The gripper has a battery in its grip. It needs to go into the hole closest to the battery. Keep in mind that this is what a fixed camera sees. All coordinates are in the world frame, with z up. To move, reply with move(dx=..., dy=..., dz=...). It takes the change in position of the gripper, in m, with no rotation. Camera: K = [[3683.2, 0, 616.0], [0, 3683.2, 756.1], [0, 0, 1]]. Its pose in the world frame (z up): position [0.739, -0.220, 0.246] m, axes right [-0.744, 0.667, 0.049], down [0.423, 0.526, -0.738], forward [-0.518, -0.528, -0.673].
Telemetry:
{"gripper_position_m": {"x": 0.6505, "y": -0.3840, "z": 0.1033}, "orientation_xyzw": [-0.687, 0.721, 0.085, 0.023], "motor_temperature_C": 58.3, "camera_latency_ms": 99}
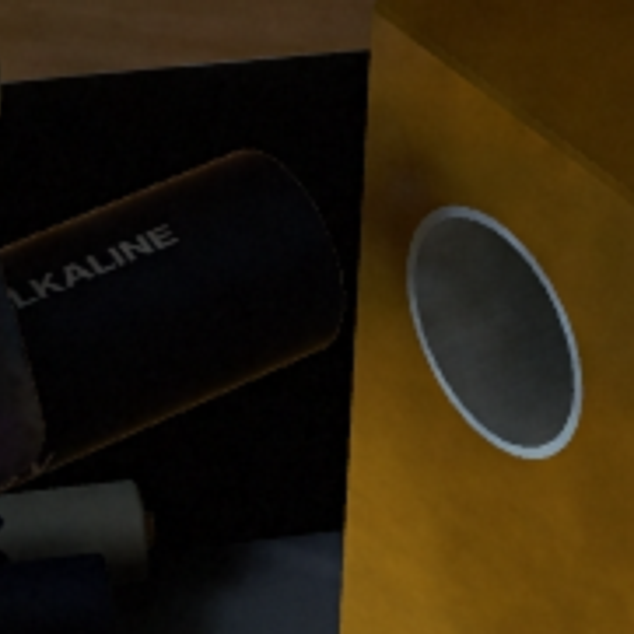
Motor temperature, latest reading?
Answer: 58.3 C
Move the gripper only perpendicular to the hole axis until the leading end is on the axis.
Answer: move(dx=0.0000, dy=0.0107, dz=-0.0050)
